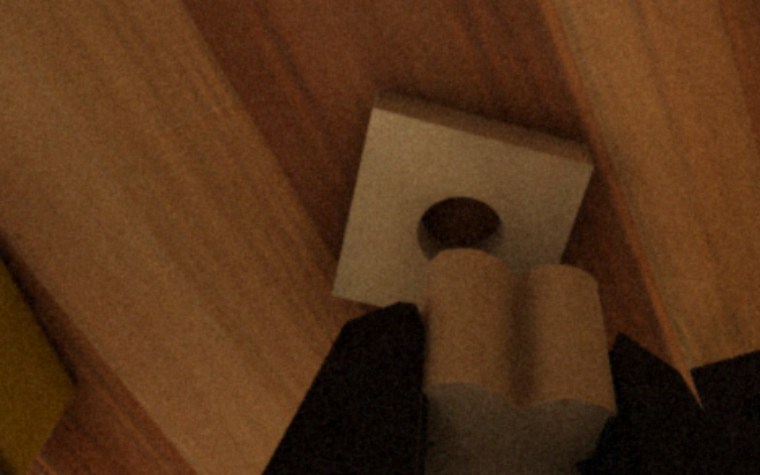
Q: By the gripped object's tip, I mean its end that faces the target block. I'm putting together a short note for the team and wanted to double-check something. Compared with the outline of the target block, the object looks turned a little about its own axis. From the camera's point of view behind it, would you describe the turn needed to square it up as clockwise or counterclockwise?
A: Clockwise
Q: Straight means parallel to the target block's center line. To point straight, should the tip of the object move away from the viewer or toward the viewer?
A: away
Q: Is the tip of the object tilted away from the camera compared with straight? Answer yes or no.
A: no
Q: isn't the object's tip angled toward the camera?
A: yes
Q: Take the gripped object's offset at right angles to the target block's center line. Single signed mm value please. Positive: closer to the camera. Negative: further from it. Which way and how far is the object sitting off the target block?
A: 5.7
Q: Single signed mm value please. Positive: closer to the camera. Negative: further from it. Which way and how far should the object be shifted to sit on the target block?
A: -5.7
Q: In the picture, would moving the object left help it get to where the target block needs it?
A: Yes
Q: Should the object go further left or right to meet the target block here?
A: left
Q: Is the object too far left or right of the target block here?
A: right
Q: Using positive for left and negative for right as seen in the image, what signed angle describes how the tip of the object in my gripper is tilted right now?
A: -2°
